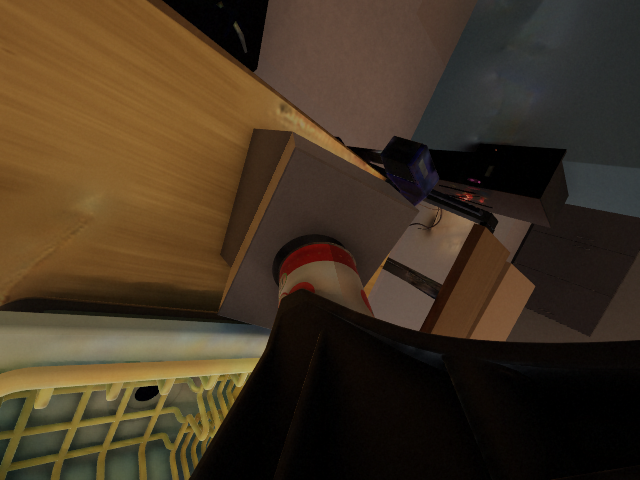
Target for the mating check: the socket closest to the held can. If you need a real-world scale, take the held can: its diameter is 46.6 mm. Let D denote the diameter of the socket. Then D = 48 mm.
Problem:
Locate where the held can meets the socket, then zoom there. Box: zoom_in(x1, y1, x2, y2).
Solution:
zoom_in(240, 190, 390, 340)
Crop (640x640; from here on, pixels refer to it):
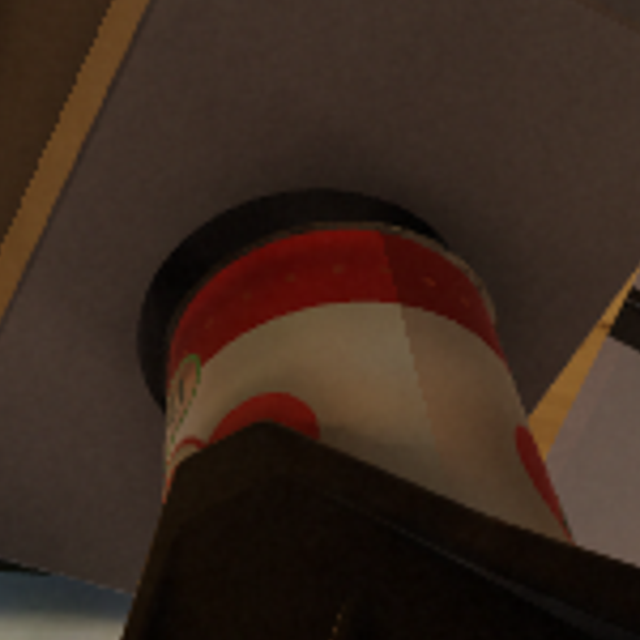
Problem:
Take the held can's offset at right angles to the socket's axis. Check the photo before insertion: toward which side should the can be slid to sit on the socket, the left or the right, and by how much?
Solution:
The left, 2.6 mm
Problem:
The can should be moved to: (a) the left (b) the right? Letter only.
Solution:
a
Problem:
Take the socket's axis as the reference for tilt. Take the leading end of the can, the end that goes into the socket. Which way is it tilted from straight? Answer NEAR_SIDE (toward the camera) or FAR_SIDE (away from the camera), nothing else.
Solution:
NEAR_SIDE
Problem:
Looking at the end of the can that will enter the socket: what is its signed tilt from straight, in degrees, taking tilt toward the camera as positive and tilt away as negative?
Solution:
4.1°
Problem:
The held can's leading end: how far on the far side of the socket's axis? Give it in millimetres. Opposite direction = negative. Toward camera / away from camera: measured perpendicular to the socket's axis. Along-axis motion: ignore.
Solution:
0.6
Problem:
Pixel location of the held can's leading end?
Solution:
(332, 362)
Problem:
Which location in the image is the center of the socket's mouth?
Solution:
(310, 339)
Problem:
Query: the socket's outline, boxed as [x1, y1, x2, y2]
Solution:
[137, 189, 477, 470]
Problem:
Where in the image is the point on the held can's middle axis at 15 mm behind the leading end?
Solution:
(346, 439)
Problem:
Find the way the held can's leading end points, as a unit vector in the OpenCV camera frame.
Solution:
[-0.12, -0.54, 0.83]
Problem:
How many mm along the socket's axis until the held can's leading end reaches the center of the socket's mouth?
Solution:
5.2 mm
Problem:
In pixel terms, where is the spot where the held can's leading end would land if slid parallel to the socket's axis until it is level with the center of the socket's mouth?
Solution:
(329, 340)
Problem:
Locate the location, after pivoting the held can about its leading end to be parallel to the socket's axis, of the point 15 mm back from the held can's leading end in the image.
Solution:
(345, 433)
